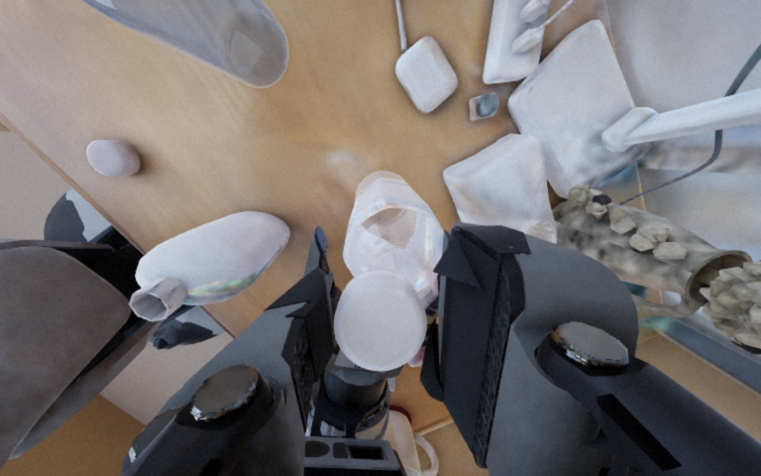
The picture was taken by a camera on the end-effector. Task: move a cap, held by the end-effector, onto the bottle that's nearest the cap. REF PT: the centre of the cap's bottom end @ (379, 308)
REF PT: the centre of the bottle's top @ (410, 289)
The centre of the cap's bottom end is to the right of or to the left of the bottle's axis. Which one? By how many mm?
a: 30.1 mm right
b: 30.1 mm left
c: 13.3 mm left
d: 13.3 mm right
c
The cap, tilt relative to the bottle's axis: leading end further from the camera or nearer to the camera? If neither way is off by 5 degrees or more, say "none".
Further
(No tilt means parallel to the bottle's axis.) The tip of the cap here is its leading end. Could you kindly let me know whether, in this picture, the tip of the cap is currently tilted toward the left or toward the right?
The tip is tilted toward the left.
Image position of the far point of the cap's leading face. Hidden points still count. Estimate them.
(386, 346)
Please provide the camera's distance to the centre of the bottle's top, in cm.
10.4 cm
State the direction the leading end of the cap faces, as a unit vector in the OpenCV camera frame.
[-0.03, -0.05, 1.00]
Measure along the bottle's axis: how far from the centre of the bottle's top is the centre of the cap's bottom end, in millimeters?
10.7 mm
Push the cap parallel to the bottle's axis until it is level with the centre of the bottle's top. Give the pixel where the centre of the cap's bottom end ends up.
(378, 292)
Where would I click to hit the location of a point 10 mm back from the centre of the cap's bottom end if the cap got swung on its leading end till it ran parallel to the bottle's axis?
(380, 326)
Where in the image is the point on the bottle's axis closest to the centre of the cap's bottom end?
(415, 305)
